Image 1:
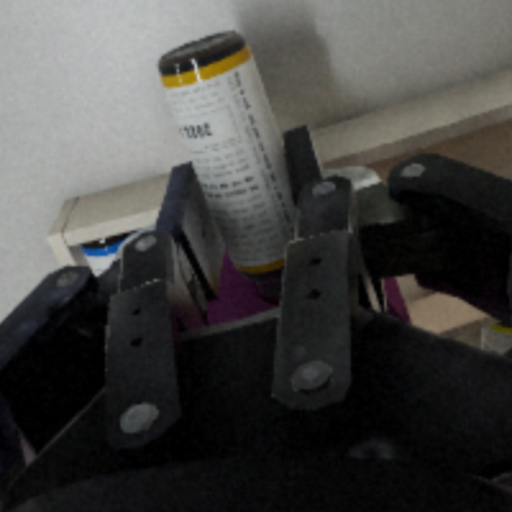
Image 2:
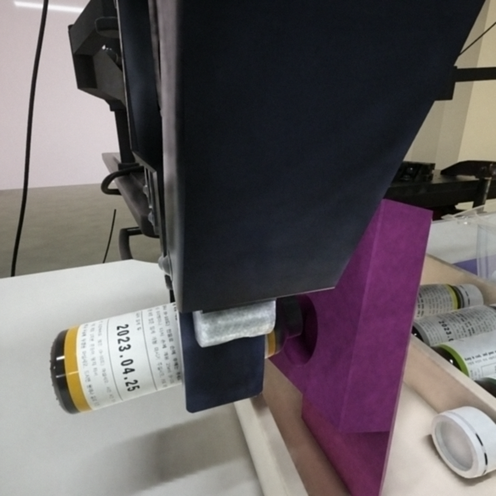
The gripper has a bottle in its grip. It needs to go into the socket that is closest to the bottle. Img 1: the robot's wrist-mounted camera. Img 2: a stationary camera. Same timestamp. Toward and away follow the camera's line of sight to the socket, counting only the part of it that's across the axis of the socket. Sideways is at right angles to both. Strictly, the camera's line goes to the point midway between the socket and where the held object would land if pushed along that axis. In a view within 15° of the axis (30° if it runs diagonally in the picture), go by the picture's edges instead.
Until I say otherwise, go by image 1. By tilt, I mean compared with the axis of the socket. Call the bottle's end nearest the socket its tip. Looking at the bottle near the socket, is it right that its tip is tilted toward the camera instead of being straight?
Yes

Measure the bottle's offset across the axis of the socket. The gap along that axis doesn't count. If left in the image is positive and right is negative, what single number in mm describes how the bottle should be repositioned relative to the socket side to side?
-2.7 mm

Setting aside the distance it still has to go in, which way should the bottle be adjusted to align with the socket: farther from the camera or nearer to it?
Farther

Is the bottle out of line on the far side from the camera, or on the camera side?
On the camera side, 6.9 mm.
